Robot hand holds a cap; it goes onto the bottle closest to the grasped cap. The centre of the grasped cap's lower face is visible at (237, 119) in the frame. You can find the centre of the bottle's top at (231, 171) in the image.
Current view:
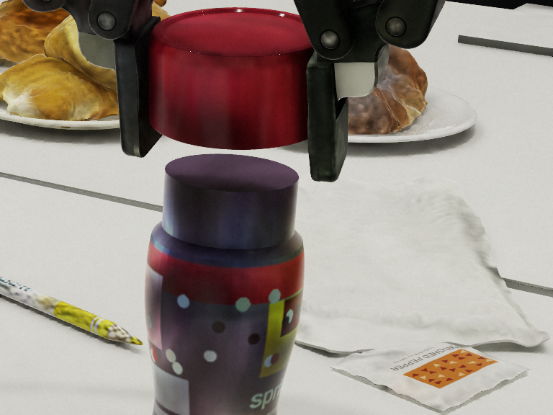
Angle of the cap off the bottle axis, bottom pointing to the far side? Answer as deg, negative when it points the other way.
6
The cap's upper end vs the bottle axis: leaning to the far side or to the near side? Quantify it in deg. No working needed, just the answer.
6 deg to the near side
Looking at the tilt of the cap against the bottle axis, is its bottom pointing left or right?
Right
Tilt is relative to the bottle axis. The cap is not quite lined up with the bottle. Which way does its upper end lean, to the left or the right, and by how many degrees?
To the left, 2°
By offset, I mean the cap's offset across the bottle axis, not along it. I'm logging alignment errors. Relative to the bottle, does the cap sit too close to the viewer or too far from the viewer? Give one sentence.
It sits too close to the viewer.
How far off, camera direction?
21.1 mm too close to the camera.
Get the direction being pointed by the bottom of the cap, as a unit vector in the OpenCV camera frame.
[-0.03, 0.92, 0.40]
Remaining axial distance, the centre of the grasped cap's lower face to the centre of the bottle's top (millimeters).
22.0 mm
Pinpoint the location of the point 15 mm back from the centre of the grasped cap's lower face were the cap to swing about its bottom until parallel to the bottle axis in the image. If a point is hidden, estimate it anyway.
(240, 69)
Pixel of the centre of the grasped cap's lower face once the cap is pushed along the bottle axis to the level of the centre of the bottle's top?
(233, 191)
